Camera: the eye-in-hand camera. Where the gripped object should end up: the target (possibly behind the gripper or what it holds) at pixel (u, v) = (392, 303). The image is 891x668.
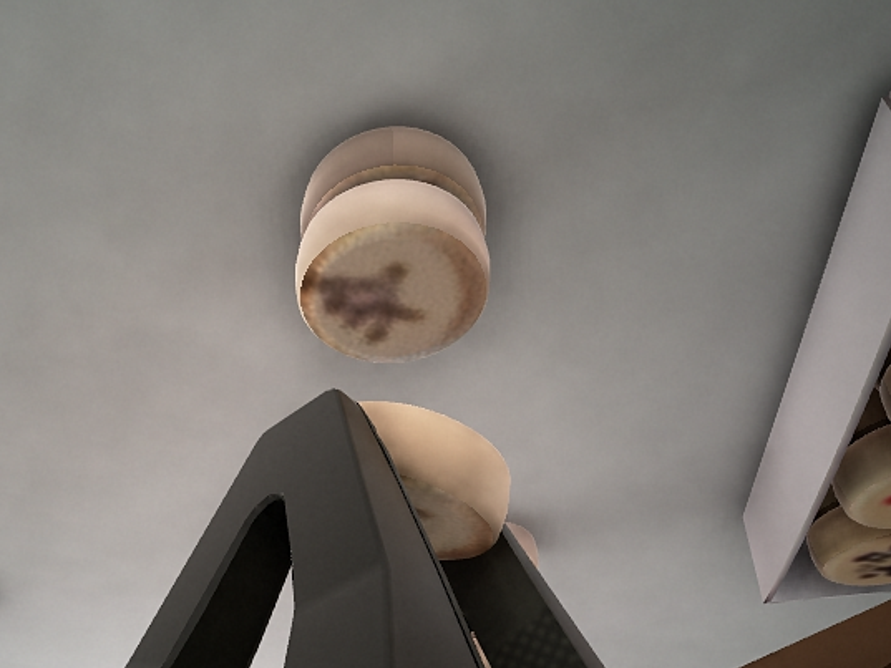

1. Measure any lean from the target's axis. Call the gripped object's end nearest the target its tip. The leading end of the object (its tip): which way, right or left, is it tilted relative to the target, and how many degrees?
Right, 17°
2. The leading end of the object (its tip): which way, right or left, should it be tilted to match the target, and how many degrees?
Left, 17°
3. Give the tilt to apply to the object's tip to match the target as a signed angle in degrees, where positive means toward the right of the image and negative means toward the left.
-17°
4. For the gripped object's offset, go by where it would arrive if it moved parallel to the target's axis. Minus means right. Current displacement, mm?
-1 mm
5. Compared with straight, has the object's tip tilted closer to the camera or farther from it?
Closer to the camera.
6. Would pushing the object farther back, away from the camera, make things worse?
Yes
